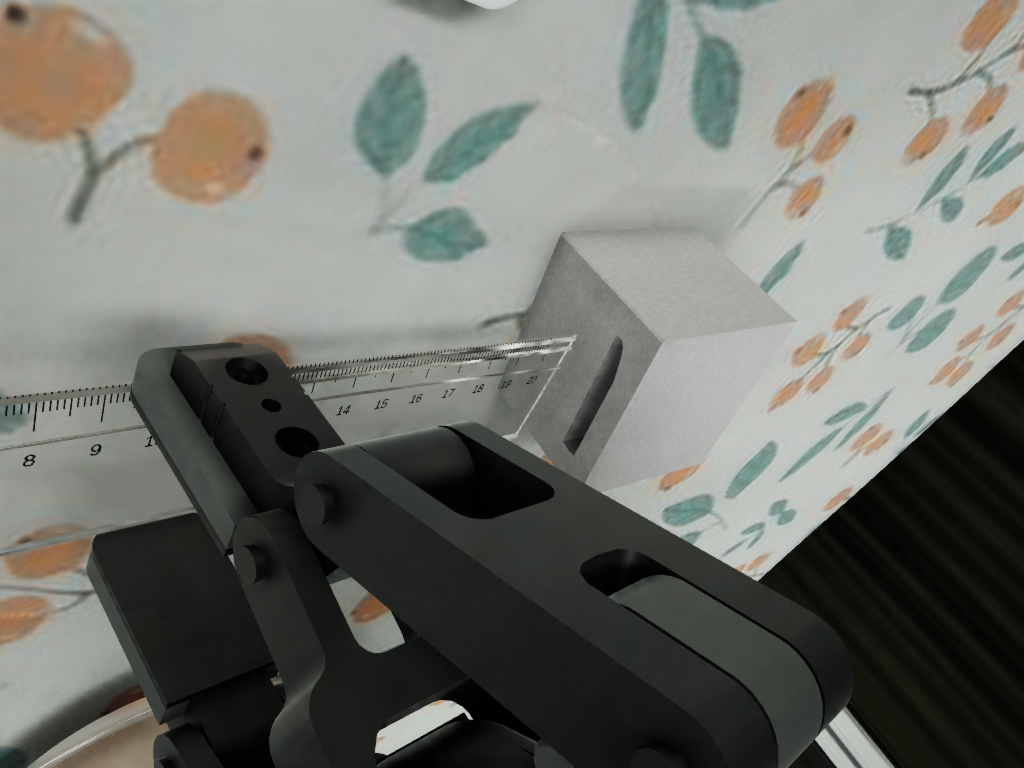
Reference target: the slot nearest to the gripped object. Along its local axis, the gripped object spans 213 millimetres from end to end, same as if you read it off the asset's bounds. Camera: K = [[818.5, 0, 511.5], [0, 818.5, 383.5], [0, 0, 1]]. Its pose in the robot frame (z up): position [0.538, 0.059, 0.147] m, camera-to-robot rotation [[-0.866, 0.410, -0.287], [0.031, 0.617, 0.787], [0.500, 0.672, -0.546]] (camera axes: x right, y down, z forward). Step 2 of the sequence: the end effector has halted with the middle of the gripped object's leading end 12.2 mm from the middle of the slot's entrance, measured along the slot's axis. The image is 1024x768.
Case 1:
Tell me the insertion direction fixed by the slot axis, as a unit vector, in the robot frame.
[-0.92, 0.39, 0.00]
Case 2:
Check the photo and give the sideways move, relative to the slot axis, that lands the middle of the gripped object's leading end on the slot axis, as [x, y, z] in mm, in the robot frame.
[-0.2, -0.4, 7.2]
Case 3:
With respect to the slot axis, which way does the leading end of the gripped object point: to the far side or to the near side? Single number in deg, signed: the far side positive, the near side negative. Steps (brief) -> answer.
If it were straight, the gripped object would be seen about 53° from end-on
It's seen about 41° from end-on
Its back end leans 53 - 41 = 12° to the near side, so its leading end points to the far side
Final answer: +12
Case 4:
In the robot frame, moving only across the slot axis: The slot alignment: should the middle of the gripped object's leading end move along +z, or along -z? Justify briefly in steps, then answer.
Move toward the bottom of the picture ≈ 5.3 mm, along [0.25, 0.59, 0.77]
Move to the far side ≈ -5.0 mm, along [0.30, 0.71, -0.64]
z: 5.3 × 0.77 + -5.0 × -0.64 = 7.3 mm
Final answer: +z
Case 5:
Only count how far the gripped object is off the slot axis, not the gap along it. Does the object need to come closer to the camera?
Yes.
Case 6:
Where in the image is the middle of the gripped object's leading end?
[545, 388]
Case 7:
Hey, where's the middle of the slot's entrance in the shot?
[594, 398]
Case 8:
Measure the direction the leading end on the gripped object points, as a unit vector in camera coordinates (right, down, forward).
[0.68, -0.11, 0.72]
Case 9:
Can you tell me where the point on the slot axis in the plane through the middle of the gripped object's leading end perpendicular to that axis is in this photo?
[560, 405]
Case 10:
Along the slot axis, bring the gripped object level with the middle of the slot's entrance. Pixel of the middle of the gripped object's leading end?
[579, 382]
